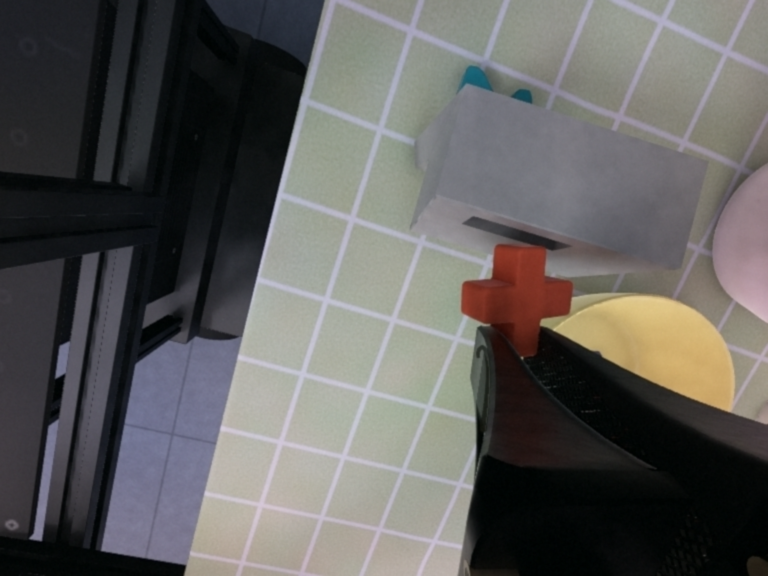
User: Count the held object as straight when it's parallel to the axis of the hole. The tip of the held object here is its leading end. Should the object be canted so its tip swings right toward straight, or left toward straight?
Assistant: Right
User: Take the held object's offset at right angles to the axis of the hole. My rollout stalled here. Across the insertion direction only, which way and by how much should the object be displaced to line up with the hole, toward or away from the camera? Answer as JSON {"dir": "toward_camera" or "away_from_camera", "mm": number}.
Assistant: {"dir": "away_from_camera", "mm": 4.6}
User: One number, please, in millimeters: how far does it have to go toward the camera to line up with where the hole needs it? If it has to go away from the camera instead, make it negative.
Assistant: -4.6 mm
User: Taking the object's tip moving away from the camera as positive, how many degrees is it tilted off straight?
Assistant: -18°
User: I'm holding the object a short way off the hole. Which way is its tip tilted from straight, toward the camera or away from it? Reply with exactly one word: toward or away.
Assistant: toward
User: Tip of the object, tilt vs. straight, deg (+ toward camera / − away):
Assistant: 18°
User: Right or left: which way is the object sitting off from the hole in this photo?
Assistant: right
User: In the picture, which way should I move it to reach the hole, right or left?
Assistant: left
